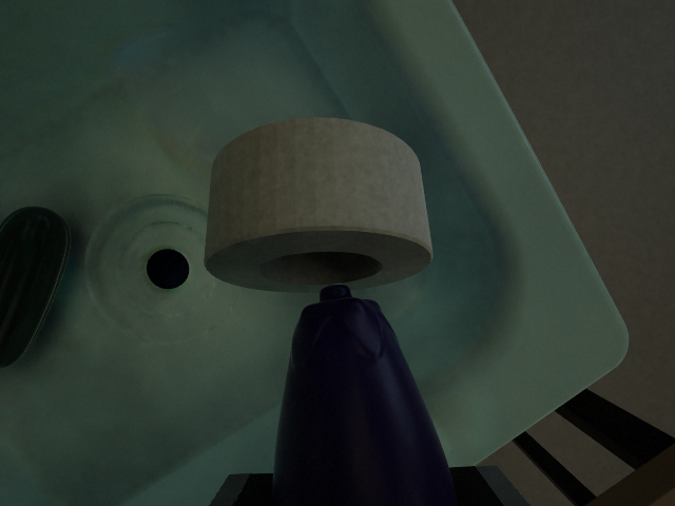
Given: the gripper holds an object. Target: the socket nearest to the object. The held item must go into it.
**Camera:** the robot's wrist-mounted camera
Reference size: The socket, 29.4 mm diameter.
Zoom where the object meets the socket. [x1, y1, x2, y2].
[220, 136, 590, 506]
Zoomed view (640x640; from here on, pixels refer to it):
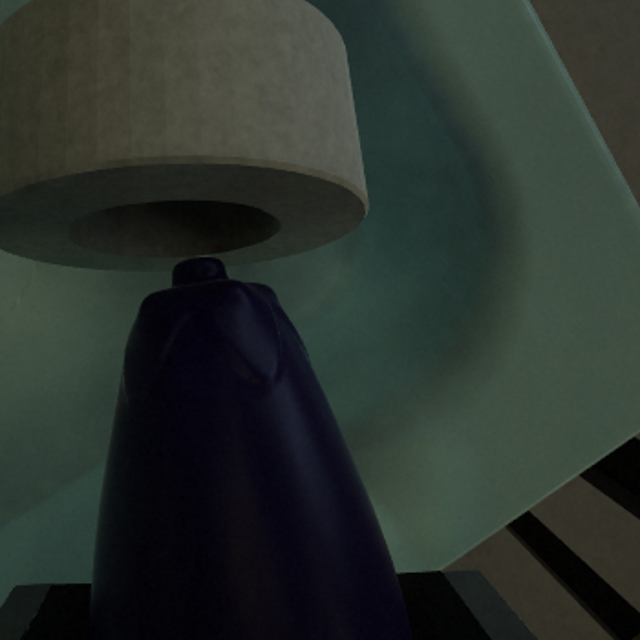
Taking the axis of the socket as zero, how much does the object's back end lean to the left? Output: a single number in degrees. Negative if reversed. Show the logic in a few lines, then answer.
Leading end at x=196, y=258
30 mm back along its center line: x=230, y=499
If it were straight, that would be at x=208, y=504
The difference has a component of 23.4 px to the right
At about 8.29 px/mm, that's 23.4 / 8.29 = 2.8 mm
Its back end leans asin(2.8 / 30) = 5° that way, so its leading end points to the left
So: -5
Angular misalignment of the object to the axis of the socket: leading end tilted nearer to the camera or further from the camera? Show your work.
Leading end at x=196, y=258
30 mm back along its center line: x=230, y=499
If it were straight, that would be at x=208, y=504
The difference has a component of 1.8 px further from the camera
At about 1.59 px/mm, that's 1.8 / 1.59 = 1.1 mm
Its back end leans asin(1.1 / 30) = 2° that way, so its leading end points nearer to the camera
So: nearer
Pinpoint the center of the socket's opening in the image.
x=174, y=233
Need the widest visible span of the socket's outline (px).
214 px
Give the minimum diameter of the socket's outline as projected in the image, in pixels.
57 px
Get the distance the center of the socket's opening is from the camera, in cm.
7.9 cm
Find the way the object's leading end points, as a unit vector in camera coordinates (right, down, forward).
[-0.14, -0.95, 0.27]
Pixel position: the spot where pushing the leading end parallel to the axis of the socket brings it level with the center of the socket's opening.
x=195, y=231
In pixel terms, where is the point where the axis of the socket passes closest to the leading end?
x=175, y=260
